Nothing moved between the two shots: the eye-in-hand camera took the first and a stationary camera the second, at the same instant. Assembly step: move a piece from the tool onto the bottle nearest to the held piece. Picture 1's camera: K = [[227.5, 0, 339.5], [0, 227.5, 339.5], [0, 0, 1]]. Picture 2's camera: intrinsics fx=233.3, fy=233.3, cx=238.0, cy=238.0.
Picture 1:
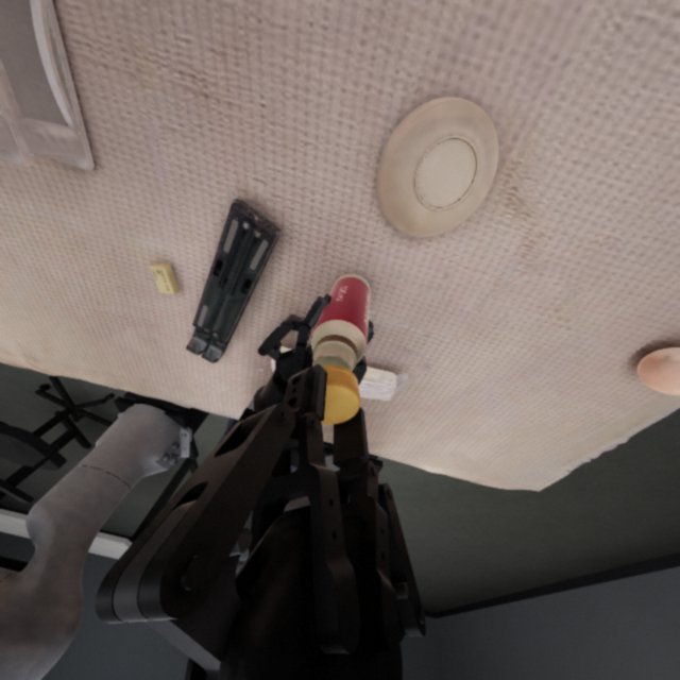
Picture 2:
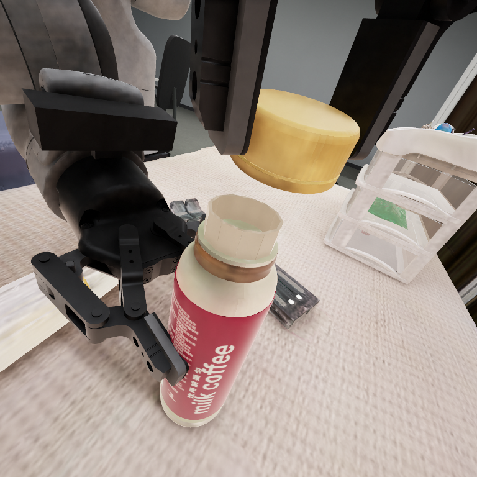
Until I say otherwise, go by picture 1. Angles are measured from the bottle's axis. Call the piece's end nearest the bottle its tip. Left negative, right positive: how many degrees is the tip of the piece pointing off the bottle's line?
-10.7°

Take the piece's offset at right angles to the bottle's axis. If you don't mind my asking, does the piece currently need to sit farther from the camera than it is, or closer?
farther

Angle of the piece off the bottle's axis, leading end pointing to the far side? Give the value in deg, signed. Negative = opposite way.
2.1

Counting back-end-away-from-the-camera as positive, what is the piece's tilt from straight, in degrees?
-2.1 degrees
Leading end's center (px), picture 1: (330, 386)
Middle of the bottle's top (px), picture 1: (332, 370)
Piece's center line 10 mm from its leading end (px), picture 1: (330, 397)
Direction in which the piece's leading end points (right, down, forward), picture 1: [-0.06, -0.56, 0.83]
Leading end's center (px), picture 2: (282, 162)
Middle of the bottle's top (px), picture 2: (246, 211)
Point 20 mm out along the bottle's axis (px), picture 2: (260, 167)
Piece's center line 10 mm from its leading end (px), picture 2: (292, 134)
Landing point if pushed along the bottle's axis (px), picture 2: (262, 220)
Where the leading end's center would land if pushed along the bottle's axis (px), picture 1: (335, 363)
